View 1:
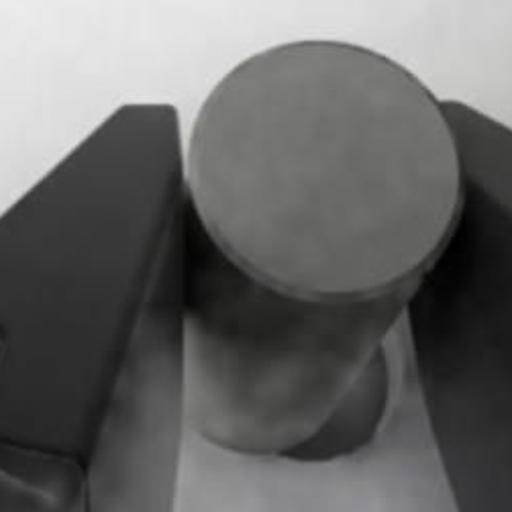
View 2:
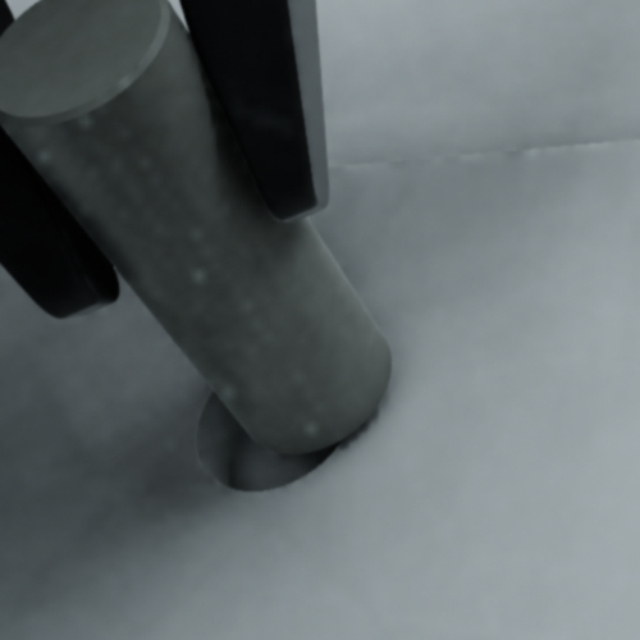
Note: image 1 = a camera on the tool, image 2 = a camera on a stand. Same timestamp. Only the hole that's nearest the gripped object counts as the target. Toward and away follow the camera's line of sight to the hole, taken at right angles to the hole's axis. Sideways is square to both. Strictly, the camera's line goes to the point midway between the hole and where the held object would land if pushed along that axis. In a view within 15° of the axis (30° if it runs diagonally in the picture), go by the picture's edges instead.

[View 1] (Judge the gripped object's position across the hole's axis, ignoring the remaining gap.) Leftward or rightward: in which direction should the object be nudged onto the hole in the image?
Rightward
